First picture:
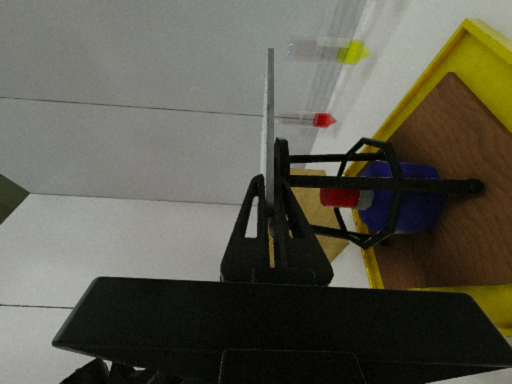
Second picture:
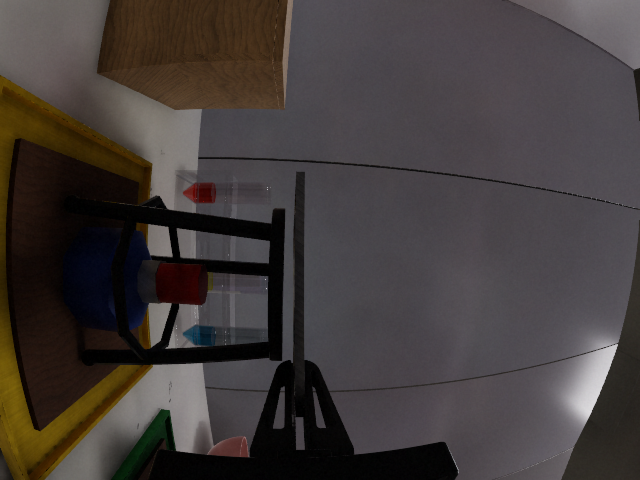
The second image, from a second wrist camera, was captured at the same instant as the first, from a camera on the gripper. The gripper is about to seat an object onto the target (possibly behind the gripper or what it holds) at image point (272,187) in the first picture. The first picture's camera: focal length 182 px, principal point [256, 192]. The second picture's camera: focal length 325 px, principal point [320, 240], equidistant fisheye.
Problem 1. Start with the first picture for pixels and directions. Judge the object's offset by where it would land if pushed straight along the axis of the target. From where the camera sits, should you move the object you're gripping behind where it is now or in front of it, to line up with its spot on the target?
In front
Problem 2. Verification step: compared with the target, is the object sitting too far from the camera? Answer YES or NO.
YES
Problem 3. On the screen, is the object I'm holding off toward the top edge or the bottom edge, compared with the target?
top
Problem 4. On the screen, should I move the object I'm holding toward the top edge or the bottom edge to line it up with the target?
bottom
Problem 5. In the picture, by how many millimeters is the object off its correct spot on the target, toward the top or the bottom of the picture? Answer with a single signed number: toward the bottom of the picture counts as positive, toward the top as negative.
-23.2 mm
